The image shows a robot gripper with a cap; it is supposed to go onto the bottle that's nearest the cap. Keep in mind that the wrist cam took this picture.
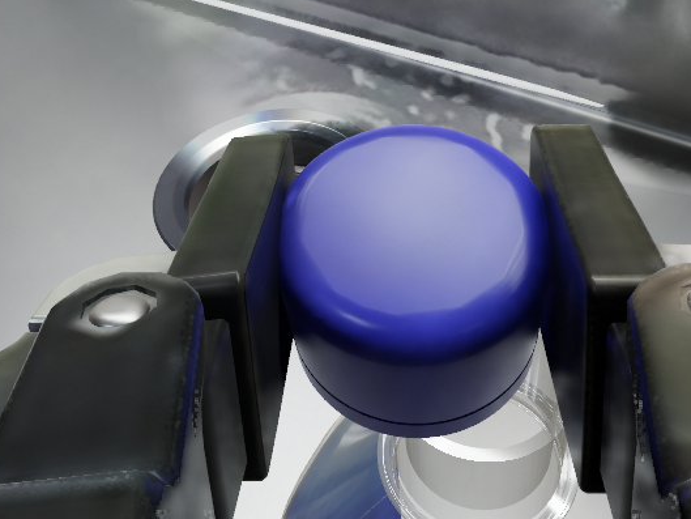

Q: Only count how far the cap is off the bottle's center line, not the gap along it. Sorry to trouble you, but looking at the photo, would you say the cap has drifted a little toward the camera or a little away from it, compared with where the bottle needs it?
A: toward
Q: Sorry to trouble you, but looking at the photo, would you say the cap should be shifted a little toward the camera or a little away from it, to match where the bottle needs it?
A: away
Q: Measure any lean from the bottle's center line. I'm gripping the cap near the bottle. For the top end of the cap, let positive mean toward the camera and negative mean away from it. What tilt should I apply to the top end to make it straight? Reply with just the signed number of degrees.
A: -7.8
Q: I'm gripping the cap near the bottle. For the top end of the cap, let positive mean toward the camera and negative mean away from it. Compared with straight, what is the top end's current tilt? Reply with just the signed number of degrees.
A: 7.8
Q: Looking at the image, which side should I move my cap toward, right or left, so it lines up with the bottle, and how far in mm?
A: Right, 8.7 mm
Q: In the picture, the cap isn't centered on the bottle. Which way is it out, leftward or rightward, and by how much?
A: Leftward, 8.7 mm
